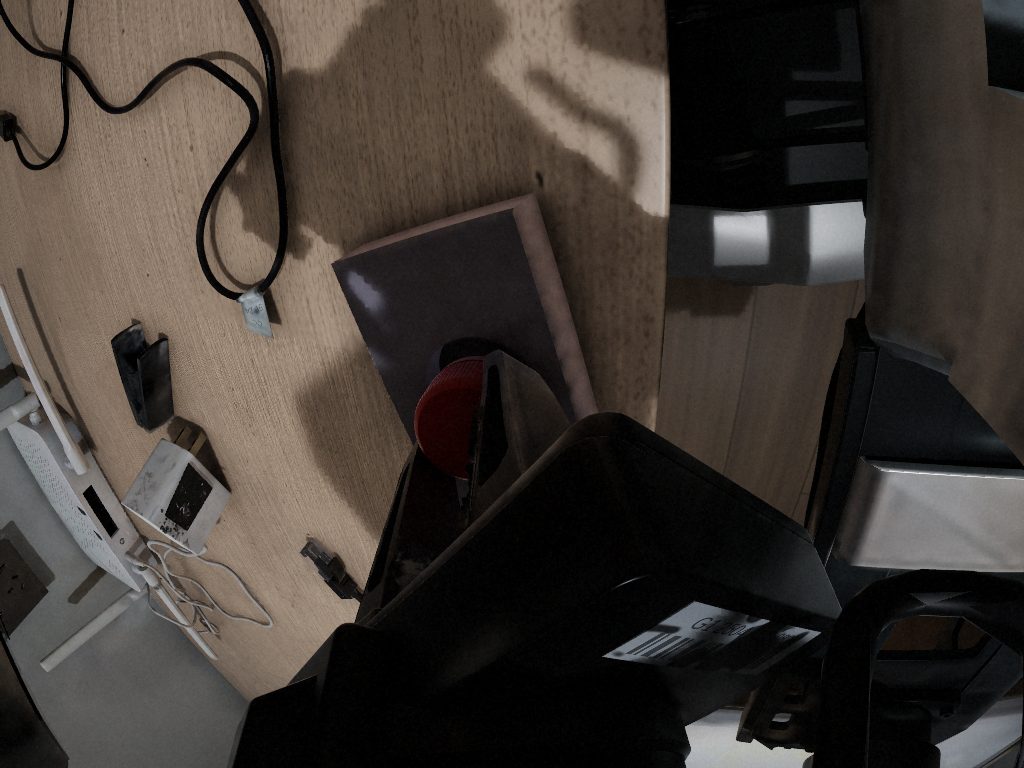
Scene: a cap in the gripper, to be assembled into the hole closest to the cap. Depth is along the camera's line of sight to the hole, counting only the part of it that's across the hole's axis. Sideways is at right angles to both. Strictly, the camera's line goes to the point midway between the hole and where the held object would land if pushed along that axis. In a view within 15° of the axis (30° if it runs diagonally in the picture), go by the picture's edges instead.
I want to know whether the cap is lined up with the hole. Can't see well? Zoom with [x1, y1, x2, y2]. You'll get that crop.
[390, 300, 650, 560]
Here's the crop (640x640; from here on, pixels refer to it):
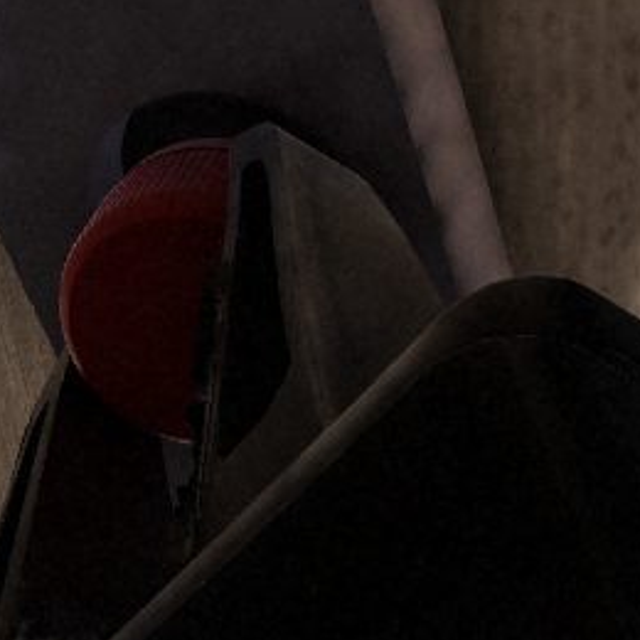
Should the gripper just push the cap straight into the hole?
No. Swing the cap's tail end 11.6° away from the camera, pivoting on its leading end. Then guide it straight in.
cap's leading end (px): [226, 264]
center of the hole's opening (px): [228, 231]
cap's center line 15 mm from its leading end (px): [192, 324]
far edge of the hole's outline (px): [169, 326]
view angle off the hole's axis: 38.8°
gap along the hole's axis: 5.0 mm
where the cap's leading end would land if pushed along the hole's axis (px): [240, 241]
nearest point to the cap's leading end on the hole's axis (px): [213, 254]
